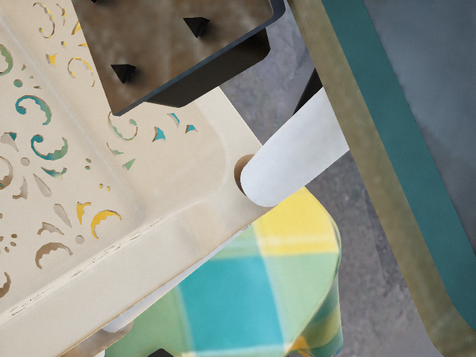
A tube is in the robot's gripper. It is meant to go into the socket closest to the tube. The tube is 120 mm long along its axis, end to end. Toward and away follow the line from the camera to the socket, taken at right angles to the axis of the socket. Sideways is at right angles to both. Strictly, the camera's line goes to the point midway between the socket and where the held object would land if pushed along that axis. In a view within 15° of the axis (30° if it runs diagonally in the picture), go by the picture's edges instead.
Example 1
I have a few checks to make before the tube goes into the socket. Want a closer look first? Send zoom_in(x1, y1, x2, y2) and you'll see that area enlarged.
zoom_in(200, 90, 380, 270)
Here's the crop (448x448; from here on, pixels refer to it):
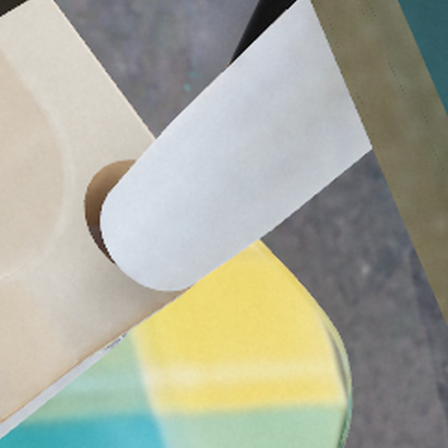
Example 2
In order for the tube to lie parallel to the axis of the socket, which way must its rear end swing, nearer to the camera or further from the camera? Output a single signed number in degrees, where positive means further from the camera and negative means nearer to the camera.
1
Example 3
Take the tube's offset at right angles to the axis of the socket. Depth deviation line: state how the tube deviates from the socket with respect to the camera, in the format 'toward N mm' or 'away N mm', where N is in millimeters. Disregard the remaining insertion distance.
toward 6.2 mm
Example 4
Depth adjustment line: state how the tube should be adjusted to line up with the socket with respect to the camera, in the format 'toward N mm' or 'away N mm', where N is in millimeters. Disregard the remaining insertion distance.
away 6.2 mm
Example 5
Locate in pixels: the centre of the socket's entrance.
(142, 219)
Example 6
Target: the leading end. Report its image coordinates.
(155, 234)
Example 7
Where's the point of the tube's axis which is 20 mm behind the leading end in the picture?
(233, 165)
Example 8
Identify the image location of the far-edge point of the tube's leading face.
(193, 201)
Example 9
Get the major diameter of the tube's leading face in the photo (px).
126
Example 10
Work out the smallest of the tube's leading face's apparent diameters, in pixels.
101
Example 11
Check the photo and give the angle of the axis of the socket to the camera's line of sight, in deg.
38
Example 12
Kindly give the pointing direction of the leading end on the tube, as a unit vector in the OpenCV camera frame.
[-0.43, 0.40, 0.81]
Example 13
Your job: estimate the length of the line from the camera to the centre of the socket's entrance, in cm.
32.9 cm
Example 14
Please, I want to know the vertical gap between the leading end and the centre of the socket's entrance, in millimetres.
8.0
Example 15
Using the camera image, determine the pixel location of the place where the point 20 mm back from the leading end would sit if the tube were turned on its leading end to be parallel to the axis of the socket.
(236, 164)
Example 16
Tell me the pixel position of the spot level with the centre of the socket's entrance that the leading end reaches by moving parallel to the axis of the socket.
(125, 260)
